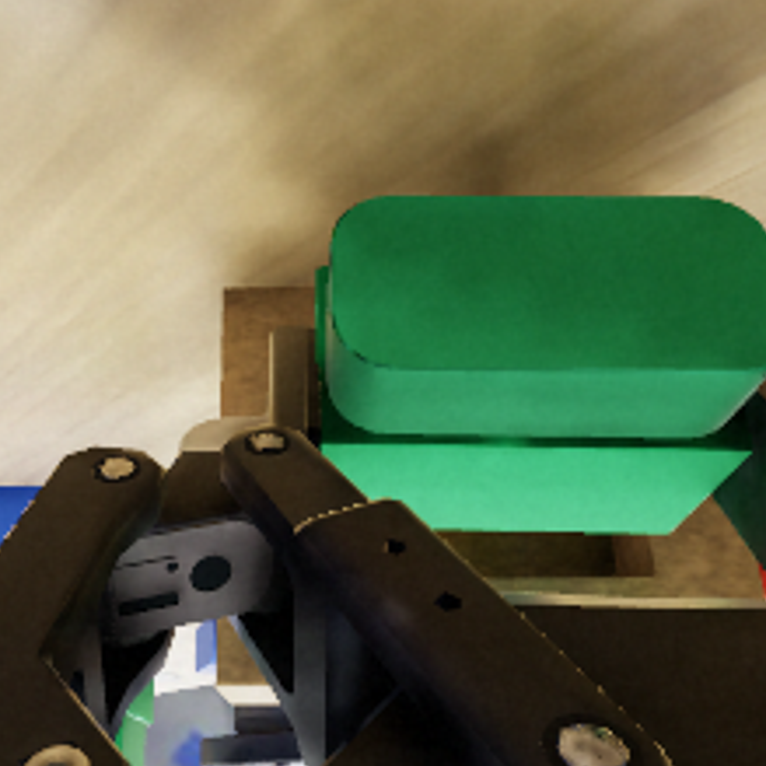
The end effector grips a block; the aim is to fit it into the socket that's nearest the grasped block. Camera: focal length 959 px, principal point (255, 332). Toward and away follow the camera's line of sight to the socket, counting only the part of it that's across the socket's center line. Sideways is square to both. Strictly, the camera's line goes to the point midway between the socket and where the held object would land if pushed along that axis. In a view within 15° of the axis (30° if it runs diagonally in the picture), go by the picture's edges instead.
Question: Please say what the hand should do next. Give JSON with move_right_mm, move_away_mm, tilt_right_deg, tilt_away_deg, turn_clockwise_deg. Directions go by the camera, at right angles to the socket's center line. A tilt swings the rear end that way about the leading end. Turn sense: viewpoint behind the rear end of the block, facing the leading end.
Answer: {"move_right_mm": 2.0, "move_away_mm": -4.0, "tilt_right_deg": 1, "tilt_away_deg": -4, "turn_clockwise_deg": -2}
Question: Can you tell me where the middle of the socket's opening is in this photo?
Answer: (473, 494)
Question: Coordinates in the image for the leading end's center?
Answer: (483, 448)
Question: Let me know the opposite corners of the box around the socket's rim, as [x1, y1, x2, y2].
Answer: [307, 413, 656, 581]
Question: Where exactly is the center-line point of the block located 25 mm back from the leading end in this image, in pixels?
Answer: (508, 389)
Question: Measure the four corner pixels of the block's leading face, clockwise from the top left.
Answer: (313, 371), (642, 375), (671, 534), (312, 526)
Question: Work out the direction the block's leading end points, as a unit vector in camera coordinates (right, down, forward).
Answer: [0.04, 0.50, 0.87]
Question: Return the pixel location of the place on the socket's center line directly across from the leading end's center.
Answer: (484, 471)
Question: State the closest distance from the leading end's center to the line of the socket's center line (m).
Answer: 0.0045
